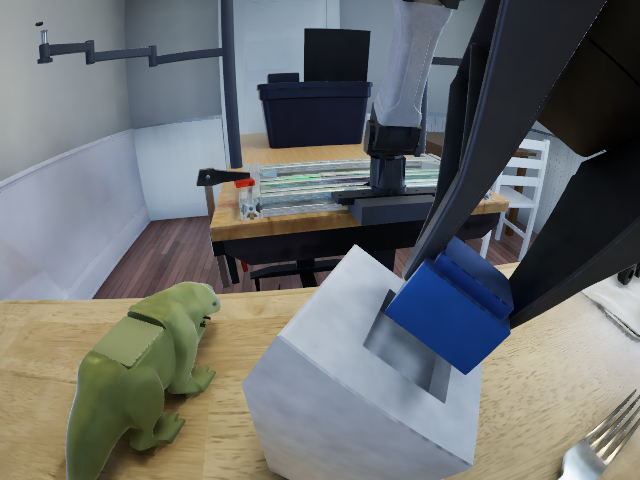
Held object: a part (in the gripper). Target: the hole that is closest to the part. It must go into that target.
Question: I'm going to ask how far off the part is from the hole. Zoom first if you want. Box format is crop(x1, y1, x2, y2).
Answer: crop(300, 270, 510, 480)
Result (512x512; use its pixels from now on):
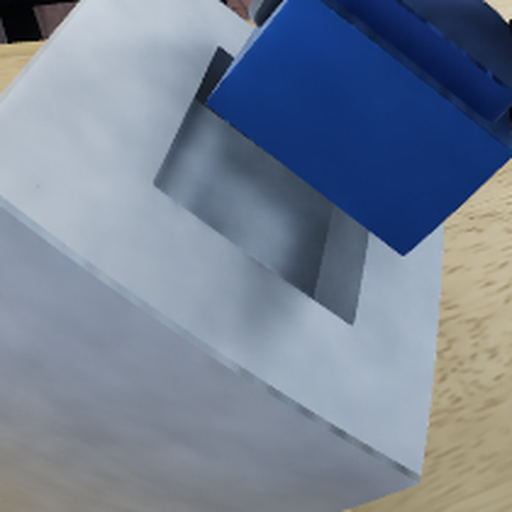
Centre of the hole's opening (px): (282, 176)
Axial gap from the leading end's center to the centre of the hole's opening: 0.008 m
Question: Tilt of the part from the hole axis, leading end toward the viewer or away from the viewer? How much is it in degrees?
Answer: Toward, 4 degrees
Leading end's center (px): (327, 124)
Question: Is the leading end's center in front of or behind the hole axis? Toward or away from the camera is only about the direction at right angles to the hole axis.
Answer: Behind
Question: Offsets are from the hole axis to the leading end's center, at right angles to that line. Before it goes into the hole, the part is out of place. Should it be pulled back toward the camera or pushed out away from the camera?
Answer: Pulled back
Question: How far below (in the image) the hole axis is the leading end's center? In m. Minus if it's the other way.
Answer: -0.001
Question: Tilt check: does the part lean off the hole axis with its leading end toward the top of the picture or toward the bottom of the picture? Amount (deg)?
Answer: Down, 5 degrees
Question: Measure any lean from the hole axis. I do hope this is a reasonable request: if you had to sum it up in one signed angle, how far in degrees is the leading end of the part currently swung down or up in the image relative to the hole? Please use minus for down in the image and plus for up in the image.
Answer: -5°
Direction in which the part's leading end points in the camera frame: [-0.45, 0.77, 0.45]
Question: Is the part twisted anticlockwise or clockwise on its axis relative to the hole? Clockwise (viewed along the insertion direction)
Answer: Clockwise
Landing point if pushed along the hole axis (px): (293, 154)
